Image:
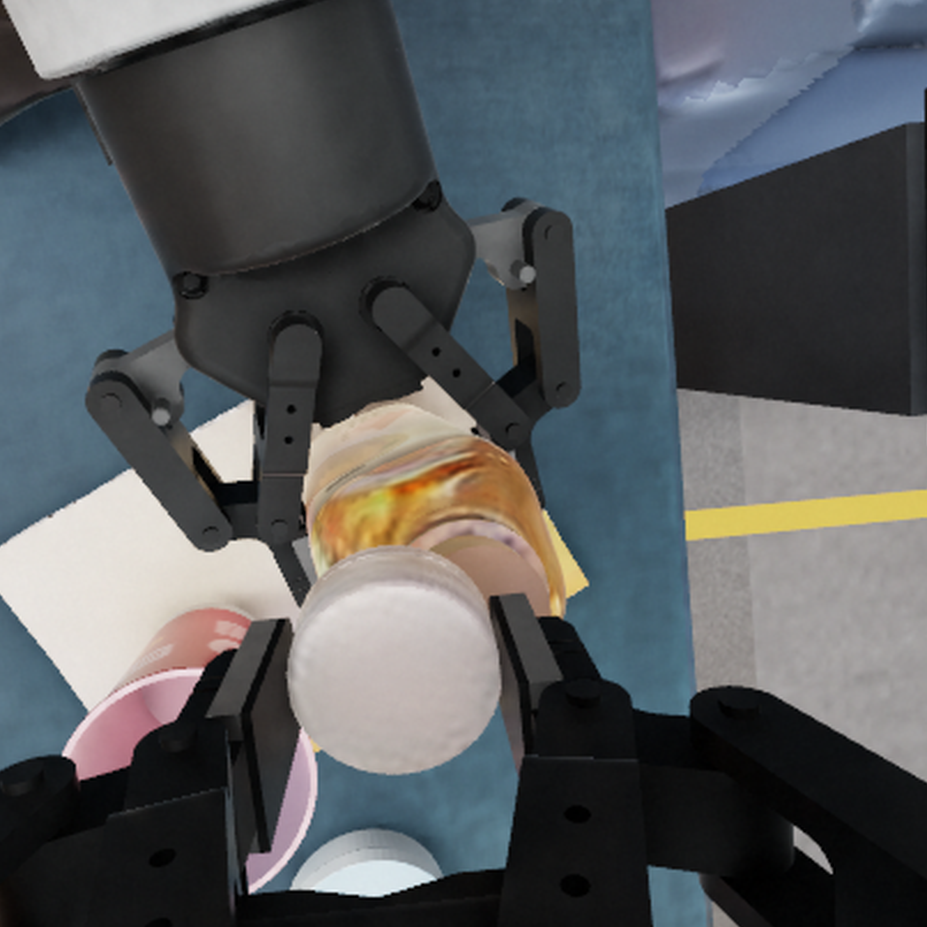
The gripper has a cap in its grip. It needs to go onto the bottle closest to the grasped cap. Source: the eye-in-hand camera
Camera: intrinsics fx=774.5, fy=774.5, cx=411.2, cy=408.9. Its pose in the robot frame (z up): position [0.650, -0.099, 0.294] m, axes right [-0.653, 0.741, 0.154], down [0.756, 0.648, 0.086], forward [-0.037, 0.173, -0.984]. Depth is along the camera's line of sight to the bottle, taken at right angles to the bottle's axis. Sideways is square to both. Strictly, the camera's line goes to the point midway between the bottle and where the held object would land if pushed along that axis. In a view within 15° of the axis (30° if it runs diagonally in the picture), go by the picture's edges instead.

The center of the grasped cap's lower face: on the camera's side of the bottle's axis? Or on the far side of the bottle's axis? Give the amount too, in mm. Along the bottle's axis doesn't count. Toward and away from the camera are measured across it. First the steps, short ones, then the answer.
Leading end at [394, 635], bottle at [479, 622]
Gap along the axis ≈ 5.5 mm
Pushed straight on, it lands at [390, 625]
Its miss has a component of 39.9 px towards the camera
Scale that way ≈ 4.58 px/mm
Offset = 39.9 / 4.58 = 8.7 mm
Answer: camera's side, 8.7 mm
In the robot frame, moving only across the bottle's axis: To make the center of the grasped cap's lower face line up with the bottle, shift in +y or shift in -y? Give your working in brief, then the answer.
Move right ≈ 16.6 mm, along [-0.93, 0.38, 0.00]
Move away from the camera ≈ 8.7 mm, along [0.38, 0.93, 0.00]
y: 16.6 × 0.38 + 8.7 × 0.93 = 14.4 mm
Answer: +y
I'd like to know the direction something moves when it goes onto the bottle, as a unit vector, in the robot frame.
[0.00, 0.00, -1.00]
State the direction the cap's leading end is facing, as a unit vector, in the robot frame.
[-0.20, 0.00, -0.98]
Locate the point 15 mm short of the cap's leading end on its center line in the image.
[394, 678]
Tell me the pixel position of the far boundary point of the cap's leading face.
[436, 711]
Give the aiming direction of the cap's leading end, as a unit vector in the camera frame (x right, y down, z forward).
[-0.02, -0.23, 0.97]
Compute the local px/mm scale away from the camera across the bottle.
4.5
